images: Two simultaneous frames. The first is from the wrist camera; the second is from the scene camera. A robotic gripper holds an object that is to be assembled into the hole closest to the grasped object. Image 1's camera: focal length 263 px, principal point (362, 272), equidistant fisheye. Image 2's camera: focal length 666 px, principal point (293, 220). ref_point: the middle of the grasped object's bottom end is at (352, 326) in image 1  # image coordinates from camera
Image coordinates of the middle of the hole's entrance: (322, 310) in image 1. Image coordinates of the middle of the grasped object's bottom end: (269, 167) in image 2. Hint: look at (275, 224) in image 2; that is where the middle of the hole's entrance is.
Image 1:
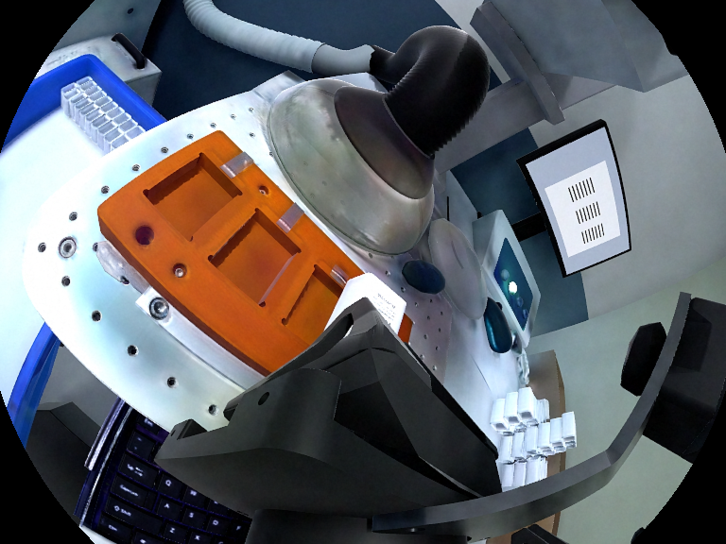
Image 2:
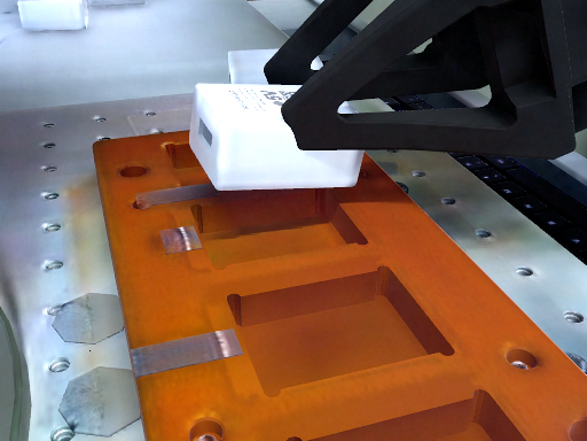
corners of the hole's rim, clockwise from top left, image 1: (315, 262), (356, 300), (331, 361), (279, 322)
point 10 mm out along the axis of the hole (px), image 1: (333, 306)
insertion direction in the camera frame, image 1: [-0.70, 0.33, 0.63]
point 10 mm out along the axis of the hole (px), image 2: (275, 195)
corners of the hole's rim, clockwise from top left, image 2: (188, 205), (325, 185), (370, 243), (214, 271)
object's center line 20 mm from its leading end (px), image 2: (280, 109)
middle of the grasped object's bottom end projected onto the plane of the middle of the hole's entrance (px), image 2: (269, 198)
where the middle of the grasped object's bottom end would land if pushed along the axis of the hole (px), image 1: (340, 330)
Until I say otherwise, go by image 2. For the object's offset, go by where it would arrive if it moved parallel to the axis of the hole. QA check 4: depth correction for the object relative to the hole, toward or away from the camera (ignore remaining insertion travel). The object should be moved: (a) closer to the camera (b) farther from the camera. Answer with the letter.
a
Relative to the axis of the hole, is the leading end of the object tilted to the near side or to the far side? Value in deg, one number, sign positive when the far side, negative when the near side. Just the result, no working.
-1
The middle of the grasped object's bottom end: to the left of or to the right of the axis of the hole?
left
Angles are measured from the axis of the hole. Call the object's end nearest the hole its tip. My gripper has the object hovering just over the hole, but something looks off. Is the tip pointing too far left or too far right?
Too far left.
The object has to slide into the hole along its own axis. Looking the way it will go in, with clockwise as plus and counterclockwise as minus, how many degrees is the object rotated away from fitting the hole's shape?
-4°
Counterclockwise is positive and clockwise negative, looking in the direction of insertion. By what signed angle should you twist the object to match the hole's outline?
-4°
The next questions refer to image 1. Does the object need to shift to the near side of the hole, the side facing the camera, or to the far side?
near
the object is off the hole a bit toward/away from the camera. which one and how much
away, 8 mm
